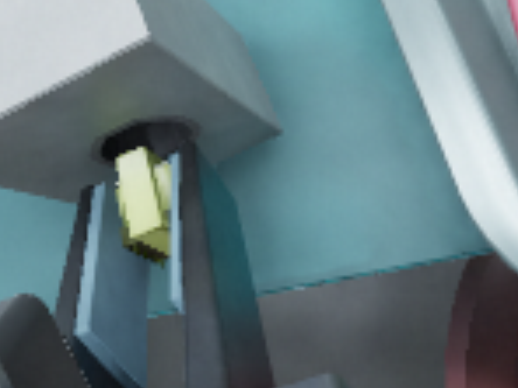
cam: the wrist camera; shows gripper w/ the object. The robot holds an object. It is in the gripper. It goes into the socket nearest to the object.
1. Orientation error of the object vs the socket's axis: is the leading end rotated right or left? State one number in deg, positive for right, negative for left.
5
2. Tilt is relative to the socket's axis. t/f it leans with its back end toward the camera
true
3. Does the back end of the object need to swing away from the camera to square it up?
Yes
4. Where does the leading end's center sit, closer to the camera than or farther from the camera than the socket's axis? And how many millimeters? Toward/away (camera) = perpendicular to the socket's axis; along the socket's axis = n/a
Hard to tell from this view: somewhere between 7.0 mm closer and 5.0 mm farther. A closer look or another angle would help.
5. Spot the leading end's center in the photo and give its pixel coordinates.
[154, 168]
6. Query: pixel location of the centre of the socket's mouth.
[146, 142]
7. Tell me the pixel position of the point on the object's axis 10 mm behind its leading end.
[162, 204]
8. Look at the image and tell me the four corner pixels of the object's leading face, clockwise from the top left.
[115, 157], [143, 145], [189, 178], [163, 189]
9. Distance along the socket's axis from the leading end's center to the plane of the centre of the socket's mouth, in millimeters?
6.1 mm
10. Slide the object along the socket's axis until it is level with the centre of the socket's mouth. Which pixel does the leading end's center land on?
[146, 146]
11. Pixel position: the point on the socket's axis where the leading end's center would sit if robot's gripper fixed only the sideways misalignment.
[153, 164]
